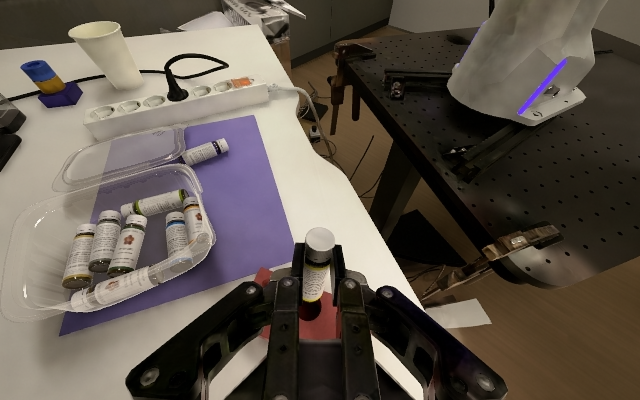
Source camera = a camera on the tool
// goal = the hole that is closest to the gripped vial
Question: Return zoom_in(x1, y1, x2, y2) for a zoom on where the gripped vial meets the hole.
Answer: zoom_in(250, 240, 370, 360)
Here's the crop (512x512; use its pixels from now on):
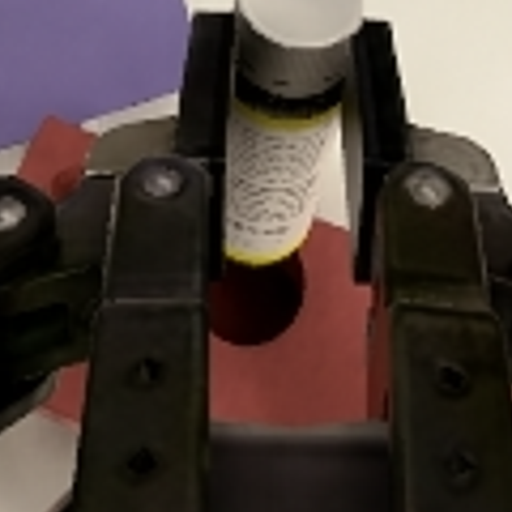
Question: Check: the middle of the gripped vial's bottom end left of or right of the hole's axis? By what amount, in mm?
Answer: right, 1.5 mm
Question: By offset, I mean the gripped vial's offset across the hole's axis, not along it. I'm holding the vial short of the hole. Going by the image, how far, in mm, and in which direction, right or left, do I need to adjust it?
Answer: 1.5 mm, left
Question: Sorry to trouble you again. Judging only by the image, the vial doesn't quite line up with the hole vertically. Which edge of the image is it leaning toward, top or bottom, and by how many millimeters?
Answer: Top, 9.5 mm
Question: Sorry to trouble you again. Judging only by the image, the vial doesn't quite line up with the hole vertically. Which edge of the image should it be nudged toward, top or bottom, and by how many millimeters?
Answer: Bottom, 9.5 mm
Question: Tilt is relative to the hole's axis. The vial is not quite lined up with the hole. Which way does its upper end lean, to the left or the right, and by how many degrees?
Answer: To the right, 6°
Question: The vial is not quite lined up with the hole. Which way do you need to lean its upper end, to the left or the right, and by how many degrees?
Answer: To the left, 6°
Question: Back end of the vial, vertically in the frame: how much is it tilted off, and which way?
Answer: 9°, up
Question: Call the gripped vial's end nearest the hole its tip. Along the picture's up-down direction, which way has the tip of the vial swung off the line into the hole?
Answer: Downward
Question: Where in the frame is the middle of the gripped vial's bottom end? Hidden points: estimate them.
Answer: [255, 214]
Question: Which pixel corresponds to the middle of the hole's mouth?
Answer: [248, 283]
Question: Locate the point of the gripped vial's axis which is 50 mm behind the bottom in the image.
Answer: [281, 89]
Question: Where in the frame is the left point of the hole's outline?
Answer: [191, 282]
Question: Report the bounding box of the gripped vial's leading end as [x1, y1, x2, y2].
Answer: [201, 163, 309, 268]
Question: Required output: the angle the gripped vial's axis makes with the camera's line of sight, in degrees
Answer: 26°
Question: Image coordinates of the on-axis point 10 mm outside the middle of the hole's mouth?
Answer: [248, 272]
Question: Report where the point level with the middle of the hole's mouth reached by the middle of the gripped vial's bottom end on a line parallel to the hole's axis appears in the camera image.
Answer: [256, 239]
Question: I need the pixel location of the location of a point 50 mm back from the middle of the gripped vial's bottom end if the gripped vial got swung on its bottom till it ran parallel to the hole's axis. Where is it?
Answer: [251, 131]
